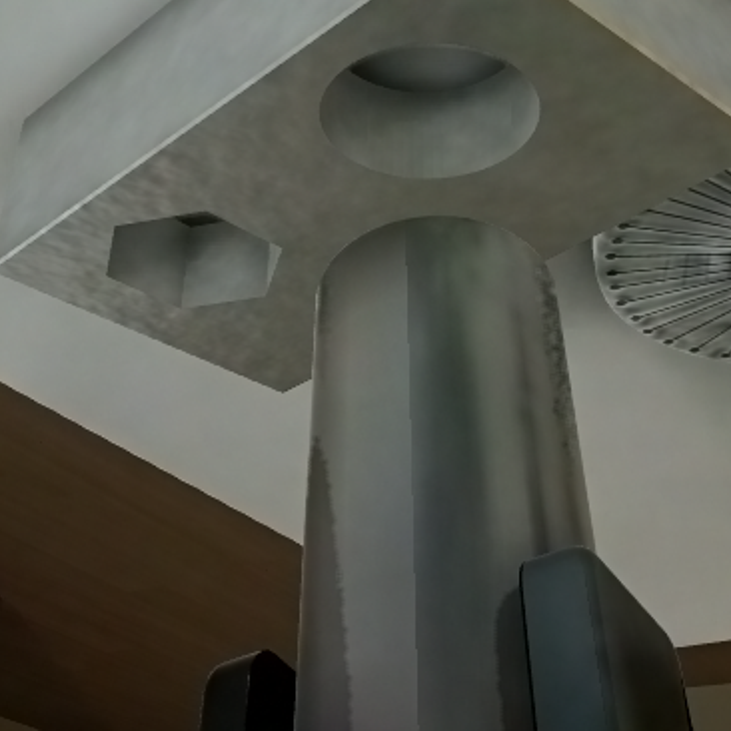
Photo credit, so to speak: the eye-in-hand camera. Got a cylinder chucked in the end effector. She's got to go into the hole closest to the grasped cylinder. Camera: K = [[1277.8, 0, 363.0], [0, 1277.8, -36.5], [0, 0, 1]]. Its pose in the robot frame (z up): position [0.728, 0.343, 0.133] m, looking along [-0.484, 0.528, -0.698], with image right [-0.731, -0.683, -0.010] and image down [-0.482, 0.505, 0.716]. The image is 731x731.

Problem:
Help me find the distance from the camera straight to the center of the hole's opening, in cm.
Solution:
19.5 cm
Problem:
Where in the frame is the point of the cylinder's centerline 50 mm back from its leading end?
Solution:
(455, 677)
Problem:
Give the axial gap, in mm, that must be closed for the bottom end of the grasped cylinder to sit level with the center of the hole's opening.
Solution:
31.3 mm
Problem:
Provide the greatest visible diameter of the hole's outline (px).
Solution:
221 px
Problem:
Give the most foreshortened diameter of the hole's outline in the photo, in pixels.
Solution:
135 px
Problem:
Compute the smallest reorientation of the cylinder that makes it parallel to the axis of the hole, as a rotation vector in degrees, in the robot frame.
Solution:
[-9, -8, 0]
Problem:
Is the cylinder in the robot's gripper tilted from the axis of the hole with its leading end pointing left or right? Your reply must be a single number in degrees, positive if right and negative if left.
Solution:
-1
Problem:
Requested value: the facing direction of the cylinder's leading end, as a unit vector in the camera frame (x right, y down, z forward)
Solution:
[0.01, -0.55, 0.84]
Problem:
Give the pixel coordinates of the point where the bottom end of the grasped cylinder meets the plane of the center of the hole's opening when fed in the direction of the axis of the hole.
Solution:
(429, 113)
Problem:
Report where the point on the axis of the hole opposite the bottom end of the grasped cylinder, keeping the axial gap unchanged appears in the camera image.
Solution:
(435, 300)
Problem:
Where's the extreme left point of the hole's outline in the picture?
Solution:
(319, 117)
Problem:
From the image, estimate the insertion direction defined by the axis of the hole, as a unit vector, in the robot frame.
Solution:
[0.00, 0.00, -1.00]
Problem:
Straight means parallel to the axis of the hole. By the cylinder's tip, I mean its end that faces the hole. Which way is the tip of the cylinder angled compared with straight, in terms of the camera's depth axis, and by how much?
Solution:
Away from the camera, 12°
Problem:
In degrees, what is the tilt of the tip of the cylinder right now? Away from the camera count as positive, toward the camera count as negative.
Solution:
+12°
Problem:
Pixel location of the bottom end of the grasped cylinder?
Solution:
(435, 299)
